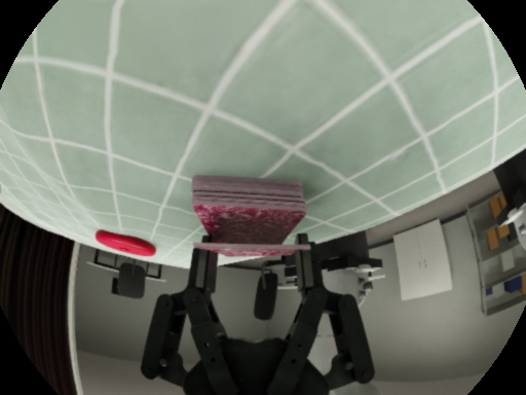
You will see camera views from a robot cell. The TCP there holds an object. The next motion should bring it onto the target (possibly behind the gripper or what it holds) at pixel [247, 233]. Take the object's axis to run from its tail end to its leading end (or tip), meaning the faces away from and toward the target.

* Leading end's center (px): (255, 248)
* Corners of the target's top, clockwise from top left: (189, 203), (309, 208), (279, 248), (213, 245)
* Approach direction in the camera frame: [0.00, -0.89, 0.46]
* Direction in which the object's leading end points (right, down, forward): [-0.01, -0.94, 0.33]
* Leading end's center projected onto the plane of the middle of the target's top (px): (255, 235)
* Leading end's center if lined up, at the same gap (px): (247, 247)
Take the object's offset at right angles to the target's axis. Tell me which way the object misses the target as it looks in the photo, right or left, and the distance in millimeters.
Right, 5.4 millimeters
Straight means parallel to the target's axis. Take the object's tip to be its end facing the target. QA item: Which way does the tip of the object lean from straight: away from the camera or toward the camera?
The tip leans 8° toward the camera.
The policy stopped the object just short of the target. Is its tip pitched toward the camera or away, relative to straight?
Its tip is pitched toward the camera.
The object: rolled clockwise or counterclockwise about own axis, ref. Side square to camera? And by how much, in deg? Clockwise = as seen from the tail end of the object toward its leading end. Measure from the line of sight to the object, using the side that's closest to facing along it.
Counterclockwise, 4 degrees
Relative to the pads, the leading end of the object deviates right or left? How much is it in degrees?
Unclear from this view: somewhere between 7 degrees left and 31 degrees right. A closer look or another angle would help.
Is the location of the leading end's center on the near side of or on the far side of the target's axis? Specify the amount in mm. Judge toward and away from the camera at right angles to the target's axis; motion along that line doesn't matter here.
Can't tell exactly from this view: somewhere between 0.0 mm and 10.0 mm to the far side. I'd look again from closer, or from another side.
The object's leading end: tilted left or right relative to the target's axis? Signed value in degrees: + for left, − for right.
1
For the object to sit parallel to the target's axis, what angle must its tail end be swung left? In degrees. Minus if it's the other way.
1
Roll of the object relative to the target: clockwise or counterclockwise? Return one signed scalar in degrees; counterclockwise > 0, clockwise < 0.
7
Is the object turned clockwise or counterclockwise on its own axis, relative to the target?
Counterclockwise
